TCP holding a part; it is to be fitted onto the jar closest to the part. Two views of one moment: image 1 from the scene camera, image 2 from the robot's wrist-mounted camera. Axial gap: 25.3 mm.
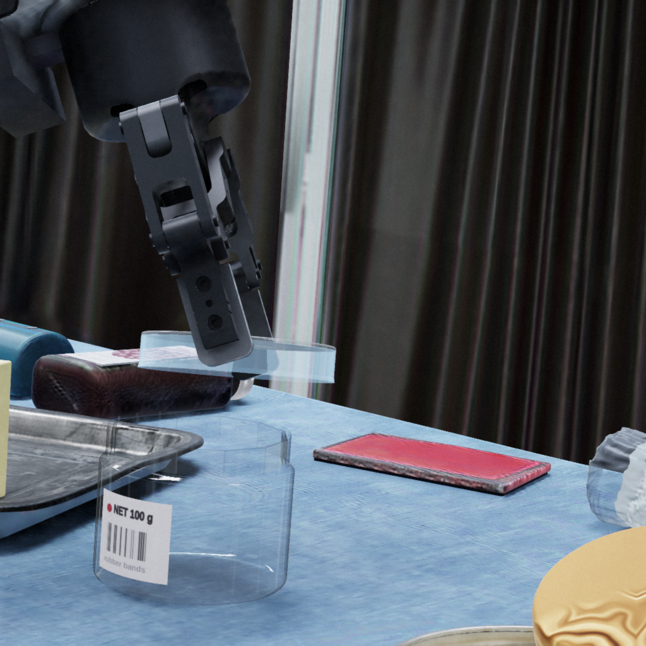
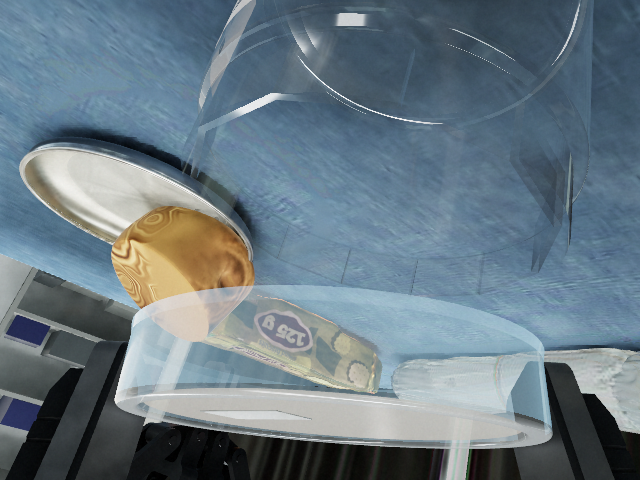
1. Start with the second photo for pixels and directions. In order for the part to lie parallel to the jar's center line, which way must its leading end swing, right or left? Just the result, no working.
Right

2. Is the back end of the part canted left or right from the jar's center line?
Right

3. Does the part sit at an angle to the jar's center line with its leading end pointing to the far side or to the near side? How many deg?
Far side, 1°

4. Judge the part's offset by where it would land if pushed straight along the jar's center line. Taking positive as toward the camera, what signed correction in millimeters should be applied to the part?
+13.8 mm

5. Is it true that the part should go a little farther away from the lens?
No
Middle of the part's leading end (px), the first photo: (236, 375)
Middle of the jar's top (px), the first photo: (200, 430)
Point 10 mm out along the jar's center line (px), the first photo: (201, 407)
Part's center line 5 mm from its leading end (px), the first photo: (237, 363)
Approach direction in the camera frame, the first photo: [-0.07, 0.99, 0.13]
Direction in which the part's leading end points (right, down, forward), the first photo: [-0.08, 1.00, -0.06]
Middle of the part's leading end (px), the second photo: (333, 355)
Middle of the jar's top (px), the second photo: (360, 225)
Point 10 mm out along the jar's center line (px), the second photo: (349, 267)
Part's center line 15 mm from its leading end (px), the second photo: (328, 429)
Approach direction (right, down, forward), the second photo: [0.26, -0.87, 0.42]
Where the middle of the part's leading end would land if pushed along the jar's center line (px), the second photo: (359, 252)
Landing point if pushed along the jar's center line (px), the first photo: (232, 433)

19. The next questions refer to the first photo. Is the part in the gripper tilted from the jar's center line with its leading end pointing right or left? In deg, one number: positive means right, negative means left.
-1

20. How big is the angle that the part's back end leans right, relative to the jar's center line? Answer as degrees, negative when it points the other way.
+1
